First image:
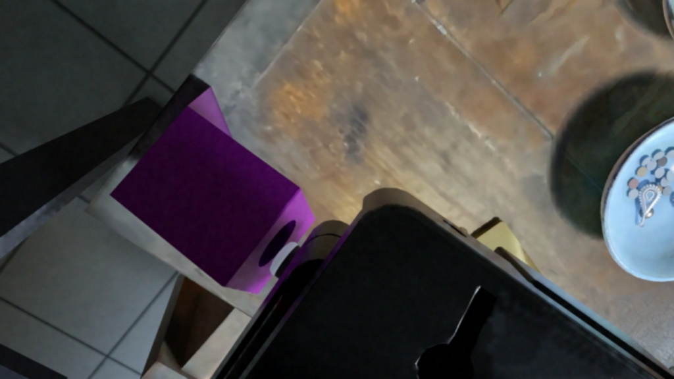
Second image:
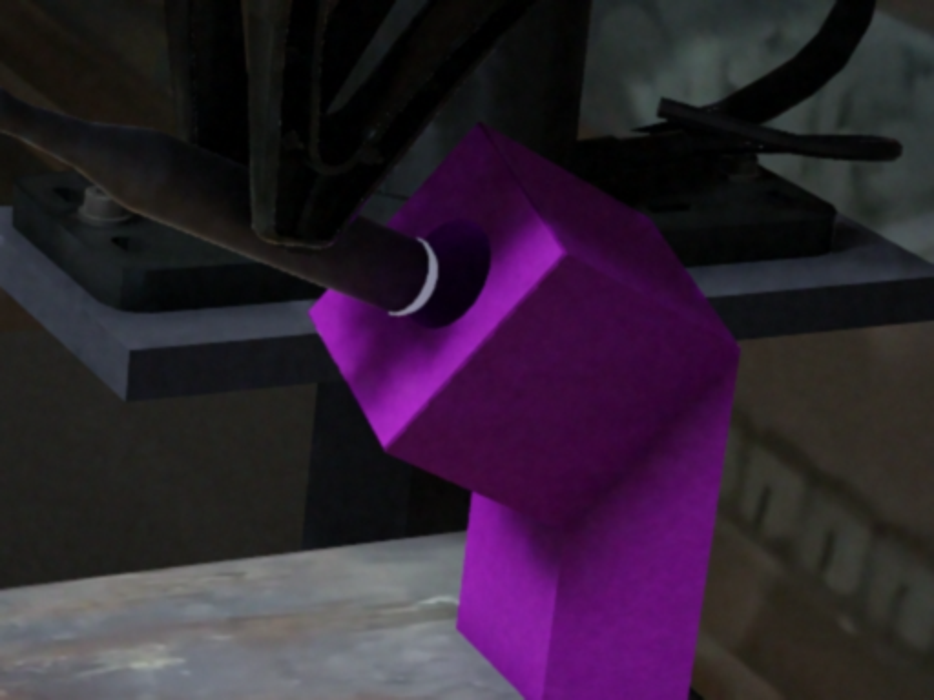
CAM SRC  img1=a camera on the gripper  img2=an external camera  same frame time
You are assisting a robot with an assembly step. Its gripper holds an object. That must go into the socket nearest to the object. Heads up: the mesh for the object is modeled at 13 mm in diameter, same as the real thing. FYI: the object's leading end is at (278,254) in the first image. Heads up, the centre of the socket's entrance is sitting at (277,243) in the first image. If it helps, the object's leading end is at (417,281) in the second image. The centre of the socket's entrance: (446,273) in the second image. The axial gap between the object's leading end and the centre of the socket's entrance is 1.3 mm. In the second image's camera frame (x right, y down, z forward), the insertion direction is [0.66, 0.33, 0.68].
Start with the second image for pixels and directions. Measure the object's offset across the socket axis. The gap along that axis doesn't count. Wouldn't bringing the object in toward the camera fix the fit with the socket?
Yes

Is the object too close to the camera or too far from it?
Too far

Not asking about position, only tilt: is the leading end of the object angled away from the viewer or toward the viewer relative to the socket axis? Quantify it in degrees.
1.4° toward

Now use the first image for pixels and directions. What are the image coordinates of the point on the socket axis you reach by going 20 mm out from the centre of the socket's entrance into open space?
(326,280)

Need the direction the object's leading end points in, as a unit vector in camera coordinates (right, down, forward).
[-0.80, -0.59, 0.13]

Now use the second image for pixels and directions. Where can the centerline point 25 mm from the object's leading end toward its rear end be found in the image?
(303,235)

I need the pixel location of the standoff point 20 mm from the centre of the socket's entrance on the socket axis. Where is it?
(362,230)

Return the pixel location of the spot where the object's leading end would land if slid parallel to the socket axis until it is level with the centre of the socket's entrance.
(422,284)

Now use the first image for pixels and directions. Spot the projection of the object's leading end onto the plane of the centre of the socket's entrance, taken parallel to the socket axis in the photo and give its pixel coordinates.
(275,251)
